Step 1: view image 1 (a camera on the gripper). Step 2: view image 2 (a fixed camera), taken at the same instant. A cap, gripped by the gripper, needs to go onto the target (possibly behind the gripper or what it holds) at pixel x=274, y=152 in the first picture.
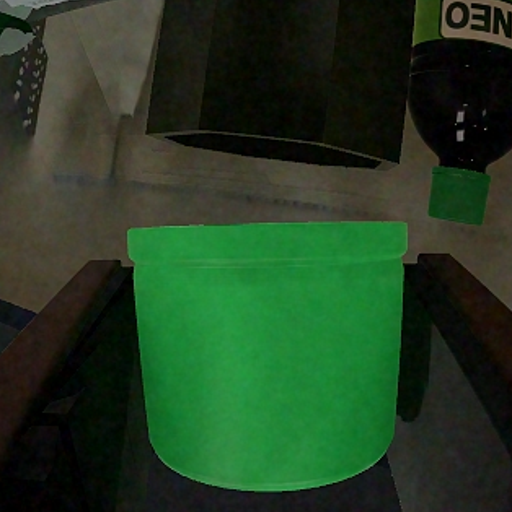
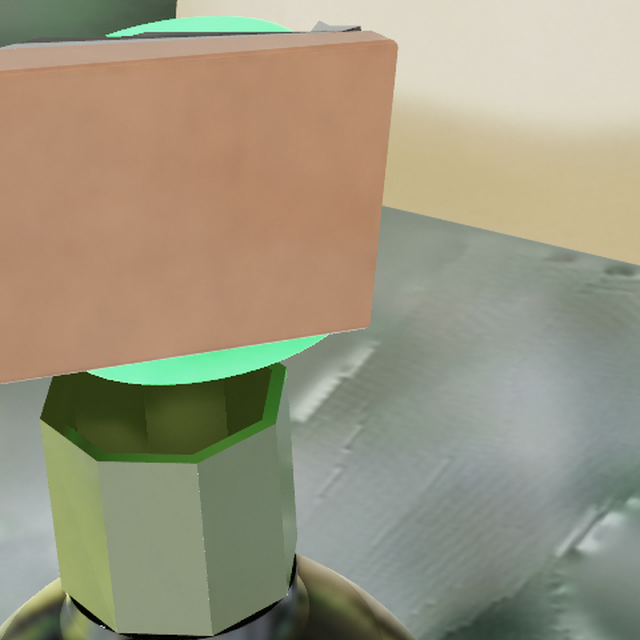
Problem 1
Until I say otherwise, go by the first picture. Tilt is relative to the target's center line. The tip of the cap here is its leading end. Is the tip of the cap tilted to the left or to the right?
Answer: The tip is tilted to the left.
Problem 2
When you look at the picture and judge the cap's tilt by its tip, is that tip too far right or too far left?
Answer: The tip is too far left.
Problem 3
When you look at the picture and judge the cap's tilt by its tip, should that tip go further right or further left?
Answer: The tip should go further right.
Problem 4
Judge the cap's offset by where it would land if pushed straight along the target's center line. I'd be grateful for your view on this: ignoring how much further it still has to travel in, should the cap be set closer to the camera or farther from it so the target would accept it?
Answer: closer
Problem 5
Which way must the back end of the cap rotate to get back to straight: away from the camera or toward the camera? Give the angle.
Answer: Away from the camera, 3°
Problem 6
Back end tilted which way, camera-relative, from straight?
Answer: Toward the camera.
